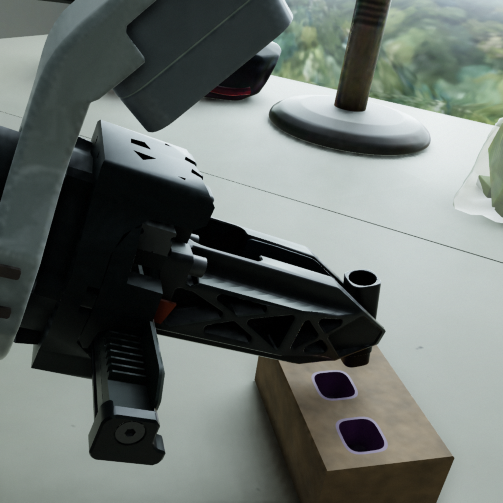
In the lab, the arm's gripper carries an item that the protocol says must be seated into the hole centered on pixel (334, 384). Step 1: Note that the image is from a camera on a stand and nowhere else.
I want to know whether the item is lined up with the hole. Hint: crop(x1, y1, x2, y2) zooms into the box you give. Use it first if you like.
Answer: crop(250, 250, 420, 420)
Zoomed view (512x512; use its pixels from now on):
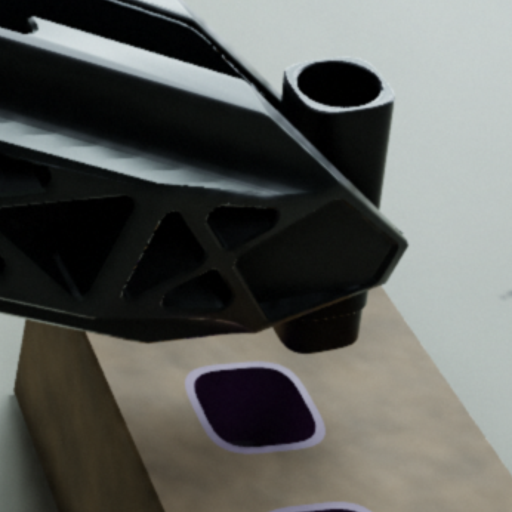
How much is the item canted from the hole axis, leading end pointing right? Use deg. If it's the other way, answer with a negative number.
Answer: +6
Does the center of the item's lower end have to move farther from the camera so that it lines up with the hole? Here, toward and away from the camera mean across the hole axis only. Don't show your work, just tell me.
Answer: No
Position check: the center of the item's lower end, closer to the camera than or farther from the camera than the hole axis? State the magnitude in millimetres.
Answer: 7.1 mm farther
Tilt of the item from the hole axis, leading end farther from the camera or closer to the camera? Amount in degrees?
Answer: 3° farther
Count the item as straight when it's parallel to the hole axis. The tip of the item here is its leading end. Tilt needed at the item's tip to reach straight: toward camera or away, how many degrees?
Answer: Toward, 3°
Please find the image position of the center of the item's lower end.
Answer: (311, 327)
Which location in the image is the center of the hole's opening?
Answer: (254, 405)
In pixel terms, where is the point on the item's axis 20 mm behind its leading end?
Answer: (328, 184)
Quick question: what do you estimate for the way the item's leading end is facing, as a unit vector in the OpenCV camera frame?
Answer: [0.00, 0.87, 0.49]
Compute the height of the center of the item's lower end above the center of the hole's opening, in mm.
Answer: 7.7
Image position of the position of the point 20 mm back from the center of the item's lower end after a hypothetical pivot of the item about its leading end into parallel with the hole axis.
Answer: (349, 183)
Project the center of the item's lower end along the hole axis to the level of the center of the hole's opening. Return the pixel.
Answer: (298, 379)
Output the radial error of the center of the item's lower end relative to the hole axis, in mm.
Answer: 8.2
